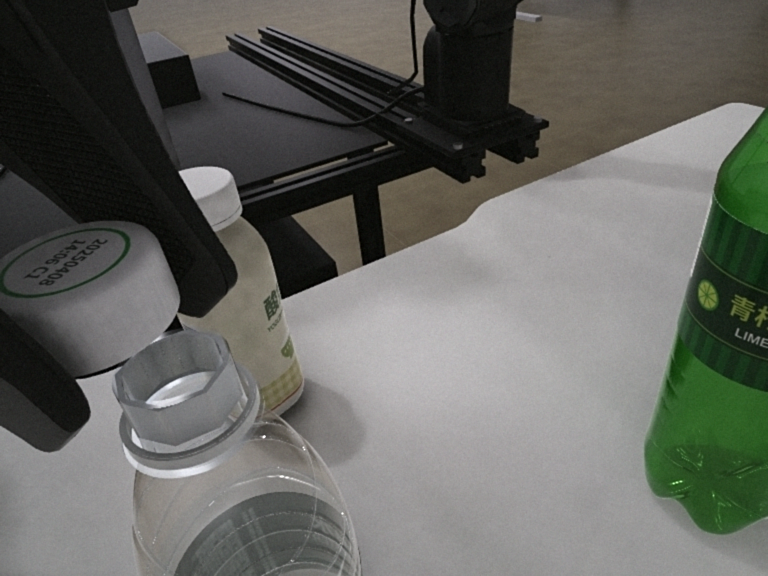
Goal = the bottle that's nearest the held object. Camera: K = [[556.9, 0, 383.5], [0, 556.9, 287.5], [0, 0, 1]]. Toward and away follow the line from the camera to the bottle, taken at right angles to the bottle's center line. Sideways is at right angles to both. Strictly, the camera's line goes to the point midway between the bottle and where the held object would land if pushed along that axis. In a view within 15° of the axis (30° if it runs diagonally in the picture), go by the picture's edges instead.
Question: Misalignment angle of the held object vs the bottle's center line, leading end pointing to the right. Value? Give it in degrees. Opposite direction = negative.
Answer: 0
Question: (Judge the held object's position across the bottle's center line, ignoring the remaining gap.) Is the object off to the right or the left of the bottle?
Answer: It's off to the left.
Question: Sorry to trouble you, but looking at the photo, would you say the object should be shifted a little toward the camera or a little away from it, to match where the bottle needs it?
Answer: away
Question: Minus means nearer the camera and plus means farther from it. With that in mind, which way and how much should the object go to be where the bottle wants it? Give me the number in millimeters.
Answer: +1.2 mm
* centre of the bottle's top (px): (171, 364)
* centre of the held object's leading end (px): (98, 321)
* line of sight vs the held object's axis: 59°
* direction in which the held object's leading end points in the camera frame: [0.10, 0.80, 0.59]
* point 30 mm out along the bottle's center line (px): (119, 248)
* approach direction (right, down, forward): [0.10, 0.80, 0.59]
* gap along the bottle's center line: 17.8 mm
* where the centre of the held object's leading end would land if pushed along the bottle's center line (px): (132, 386)
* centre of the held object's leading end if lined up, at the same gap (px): (142, 300)
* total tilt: 0°
